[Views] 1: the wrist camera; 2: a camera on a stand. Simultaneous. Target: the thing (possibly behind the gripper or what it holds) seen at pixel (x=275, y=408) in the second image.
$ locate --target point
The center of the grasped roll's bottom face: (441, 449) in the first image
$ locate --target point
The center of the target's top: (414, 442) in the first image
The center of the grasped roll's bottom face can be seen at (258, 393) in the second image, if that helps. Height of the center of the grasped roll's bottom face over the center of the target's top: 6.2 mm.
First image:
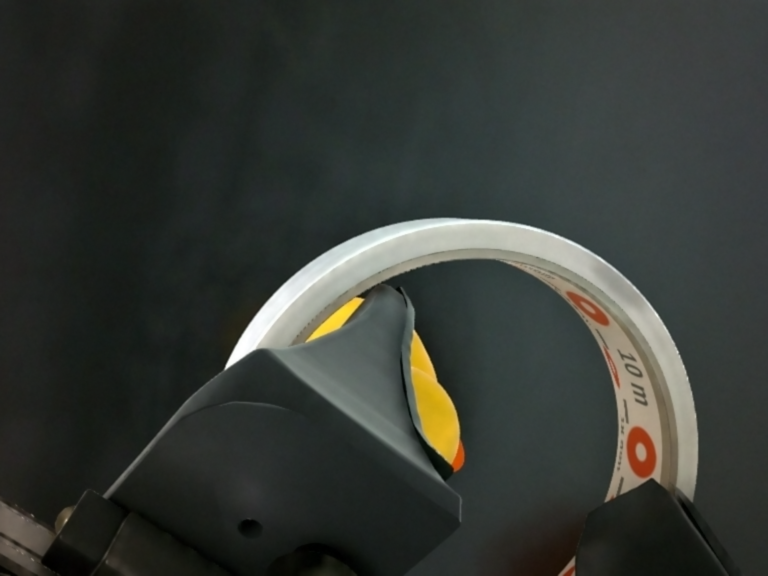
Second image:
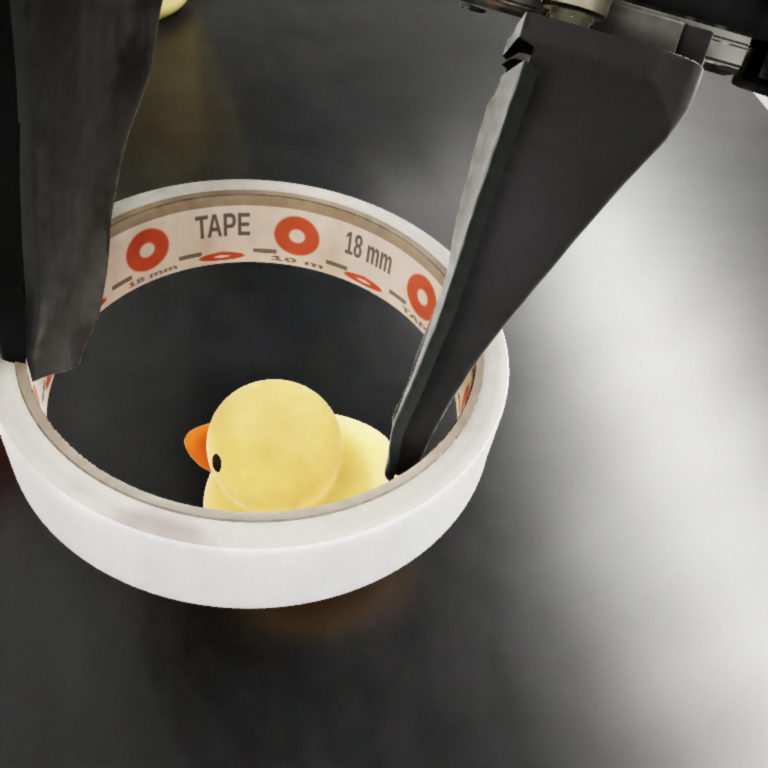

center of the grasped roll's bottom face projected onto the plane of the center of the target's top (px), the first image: (431, 441)
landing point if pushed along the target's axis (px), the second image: (258, 413)
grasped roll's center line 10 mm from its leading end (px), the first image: (458, 466)
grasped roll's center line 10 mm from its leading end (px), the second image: (258, 357)
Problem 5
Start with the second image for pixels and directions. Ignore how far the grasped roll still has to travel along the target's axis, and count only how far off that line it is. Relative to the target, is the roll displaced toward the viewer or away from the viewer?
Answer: Toward the viewer
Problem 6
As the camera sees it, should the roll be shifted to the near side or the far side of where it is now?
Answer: the far side
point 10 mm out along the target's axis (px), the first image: (431, 456)
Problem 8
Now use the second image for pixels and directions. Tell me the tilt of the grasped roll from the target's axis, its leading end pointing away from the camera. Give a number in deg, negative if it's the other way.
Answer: -4
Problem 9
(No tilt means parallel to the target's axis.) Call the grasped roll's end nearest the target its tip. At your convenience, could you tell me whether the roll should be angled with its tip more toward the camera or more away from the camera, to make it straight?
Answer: Away
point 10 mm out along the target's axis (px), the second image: (275, 376)
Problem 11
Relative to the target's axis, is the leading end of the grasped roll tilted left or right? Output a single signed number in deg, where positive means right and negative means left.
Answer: -1
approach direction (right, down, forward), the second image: [-0.11, 0.62, 0.77]
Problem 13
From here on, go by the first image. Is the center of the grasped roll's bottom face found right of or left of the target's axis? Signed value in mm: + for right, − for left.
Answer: 3.5
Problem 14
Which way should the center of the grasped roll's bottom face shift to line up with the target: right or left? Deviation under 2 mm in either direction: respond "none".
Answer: left
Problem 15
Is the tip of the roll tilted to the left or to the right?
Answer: The tip is tilted to the right.
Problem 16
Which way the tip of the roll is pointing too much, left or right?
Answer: It points too much to the right.
